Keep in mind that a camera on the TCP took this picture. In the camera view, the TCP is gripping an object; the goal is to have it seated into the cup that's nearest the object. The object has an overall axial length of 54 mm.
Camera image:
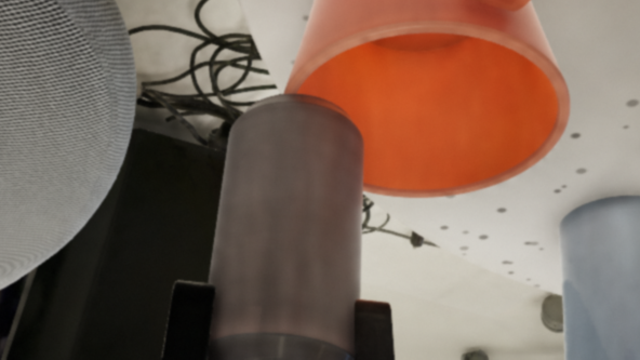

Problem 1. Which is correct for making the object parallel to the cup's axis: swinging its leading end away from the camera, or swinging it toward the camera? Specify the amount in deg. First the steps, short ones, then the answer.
If it were straight, the object would be seen about 54° from end-on
It's seen about 54° from end-on
Its tail end leans 54 - 54 = 0°
Answer: 0°
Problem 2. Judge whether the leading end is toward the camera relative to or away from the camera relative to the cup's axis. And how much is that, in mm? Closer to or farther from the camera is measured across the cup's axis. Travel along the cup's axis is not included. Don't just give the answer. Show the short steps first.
Leading end at (297,129), cup at (422,125)
Gap along the axis ≈ 0.1 mm
Pushed straight in, it lands at (297,128)
Its miss has a component of 5.8 px away from the camera
Scale that way ≈ 2.88 px/mm
Offset = 5.8 / 2.88 = 2.0 mm
Answer: Away, 2.0 mm
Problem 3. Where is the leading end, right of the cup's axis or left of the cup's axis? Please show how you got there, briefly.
Leading end at (297,129), cup at (422,125)
Gap along the axis ≈ 0.1 mm
Pushed straight in, it lands at (297,128)
Its miss has a component of 124.2 px left
Scale that way ≈ 4.86 px/mm
Offset = 124.2 / 4.86 = 25.6 mm
Answer: Left
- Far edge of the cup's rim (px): (412,194)
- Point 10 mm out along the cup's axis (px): (423,166)
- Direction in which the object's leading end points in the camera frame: [0.06, -0.83, 0.55]
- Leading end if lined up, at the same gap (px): (422,125)
